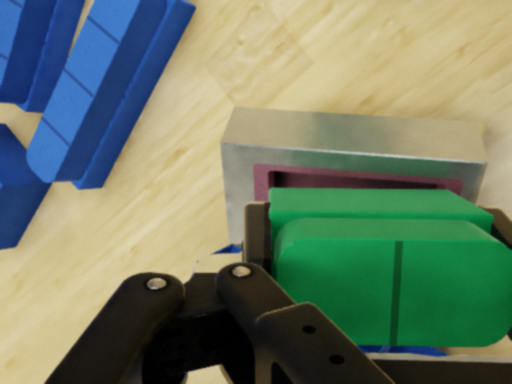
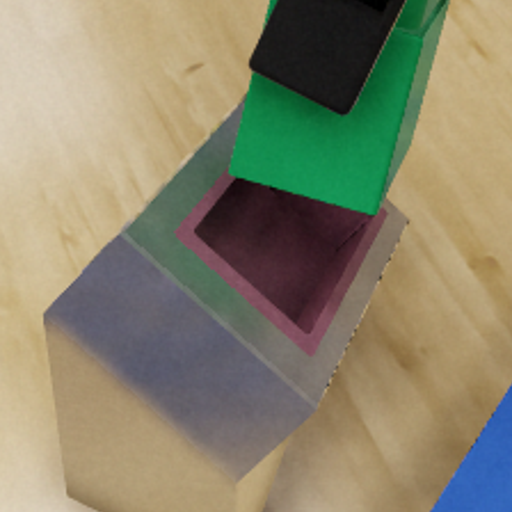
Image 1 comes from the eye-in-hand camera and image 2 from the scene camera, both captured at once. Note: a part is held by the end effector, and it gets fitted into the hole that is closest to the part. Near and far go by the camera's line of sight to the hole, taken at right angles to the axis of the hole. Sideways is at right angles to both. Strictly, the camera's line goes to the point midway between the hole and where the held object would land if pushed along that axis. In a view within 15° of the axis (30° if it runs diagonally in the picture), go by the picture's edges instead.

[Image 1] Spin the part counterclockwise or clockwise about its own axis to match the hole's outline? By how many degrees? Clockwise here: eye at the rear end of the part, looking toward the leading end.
clockwise, 1°

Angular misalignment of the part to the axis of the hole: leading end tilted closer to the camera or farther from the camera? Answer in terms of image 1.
farther

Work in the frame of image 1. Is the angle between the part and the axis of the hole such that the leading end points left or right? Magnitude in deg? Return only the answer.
left, 10°

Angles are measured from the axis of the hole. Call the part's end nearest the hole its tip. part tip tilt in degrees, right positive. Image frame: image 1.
-10

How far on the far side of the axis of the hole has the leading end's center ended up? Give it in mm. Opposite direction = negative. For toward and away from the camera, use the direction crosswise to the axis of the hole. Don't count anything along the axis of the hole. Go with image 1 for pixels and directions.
-4

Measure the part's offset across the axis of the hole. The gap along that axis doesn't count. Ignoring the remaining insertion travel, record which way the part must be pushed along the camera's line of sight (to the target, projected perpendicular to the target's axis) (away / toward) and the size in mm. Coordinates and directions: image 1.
Away, 4 mm
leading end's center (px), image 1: (357, 232)
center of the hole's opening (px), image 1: (351, 210)
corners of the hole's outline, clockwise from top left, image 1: (268, 170), (446, 184), (430, 248), (269, 232)
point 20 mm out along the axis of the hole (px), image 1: (349, 247)
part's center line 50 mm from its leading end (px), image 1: (388, 281)
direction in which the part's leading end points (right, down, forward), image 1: [0.02, -0.19, 0.98]
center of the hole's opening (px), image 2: (292, 221)
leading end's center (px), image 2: (327, 157)
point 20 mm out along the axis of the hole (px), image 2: (350, 164)
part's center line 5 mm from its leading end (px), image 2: (332, 136)
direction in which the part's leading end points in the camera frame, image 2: [-0.26, 0.94, 0.23]
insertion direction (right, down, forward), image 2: [-0.67, 0.65, 0.35]
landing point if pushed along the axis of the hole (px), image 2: (280, 204)
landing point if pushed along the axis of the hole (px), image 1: (358, 202)

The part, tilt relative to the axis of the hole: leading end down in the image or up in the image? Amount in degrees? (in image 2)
down, 29°

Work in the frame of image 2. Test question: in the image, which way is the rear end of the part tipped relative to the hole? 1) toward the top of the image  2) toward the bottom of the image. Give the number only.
1

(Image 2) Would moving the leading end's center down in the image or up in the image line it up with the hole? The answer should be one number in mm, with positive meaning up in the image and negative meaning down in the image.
-5

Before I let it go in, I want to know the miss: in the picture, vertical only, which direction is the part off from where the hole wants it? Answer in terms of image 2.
Up
